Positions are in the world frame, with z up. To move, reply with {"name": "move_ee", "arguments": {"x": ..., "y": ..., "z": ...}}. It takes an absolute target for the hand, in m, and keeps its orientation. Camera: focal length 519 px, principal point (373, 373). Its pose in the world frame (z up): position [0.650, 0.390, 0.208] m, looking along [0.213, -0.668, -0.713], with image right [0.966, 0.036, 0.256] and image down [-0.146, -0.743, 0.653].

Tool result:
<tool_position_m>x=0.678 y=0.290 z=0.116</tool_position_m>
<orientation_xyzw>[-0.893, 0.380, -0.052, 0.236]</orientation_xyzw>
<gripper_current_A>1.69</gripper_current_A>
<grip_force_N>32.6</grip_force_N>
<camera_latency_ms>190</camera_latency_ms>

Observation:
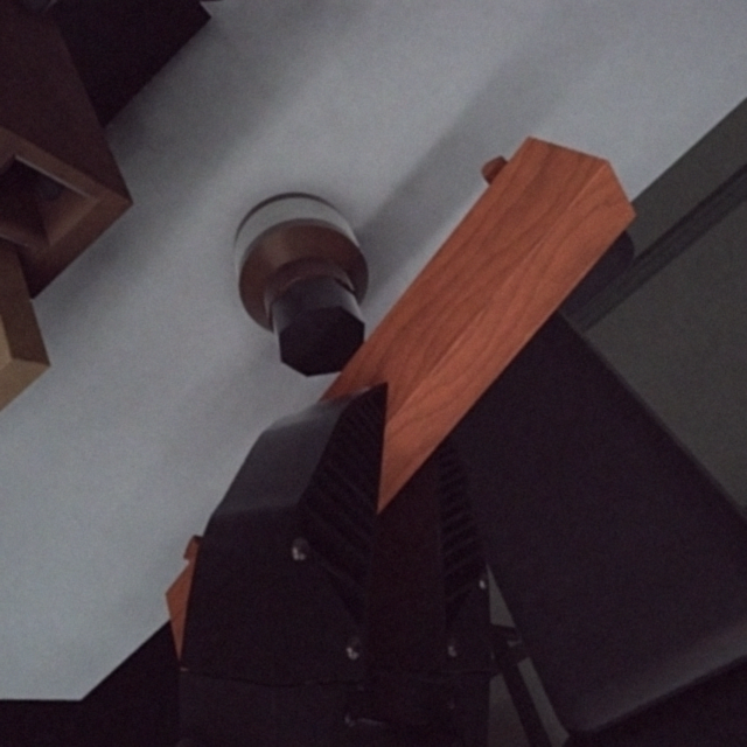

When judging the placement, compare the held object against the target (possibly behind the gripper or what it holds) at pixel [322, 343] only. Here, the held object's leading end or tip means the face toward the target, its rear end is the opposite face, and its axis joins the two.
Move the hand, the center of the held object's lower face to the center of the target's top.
{"name": "move_ee", "arguments": {"x": 0.680, "y": 0.280, "z": 0.092}}
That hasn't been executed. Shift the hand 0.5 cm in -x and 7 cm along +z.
{"name": "move_ee", "arguments": {"x": 0.673, "y": 0.290, "z": 0.186}}
